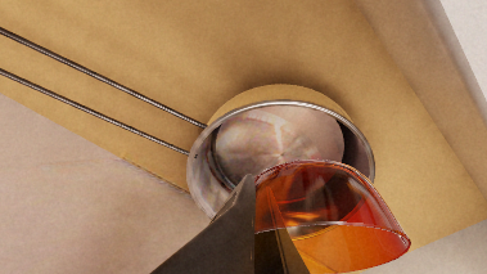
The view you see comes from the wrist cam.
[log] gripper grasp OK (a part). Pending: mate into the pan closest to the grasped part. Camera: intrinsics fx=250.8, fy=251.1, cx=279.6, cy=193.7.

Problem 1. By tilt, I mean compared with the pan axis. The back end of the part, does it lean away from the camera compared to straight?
Yes
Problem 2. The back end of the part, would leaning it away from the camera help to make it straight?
No
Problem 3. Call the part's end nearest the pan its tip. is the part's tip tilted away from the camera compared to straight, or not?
no
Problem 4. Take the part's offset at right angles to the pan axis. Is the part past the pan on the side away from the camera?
No
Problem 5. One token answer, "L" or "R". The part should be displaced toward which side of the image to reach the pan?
L
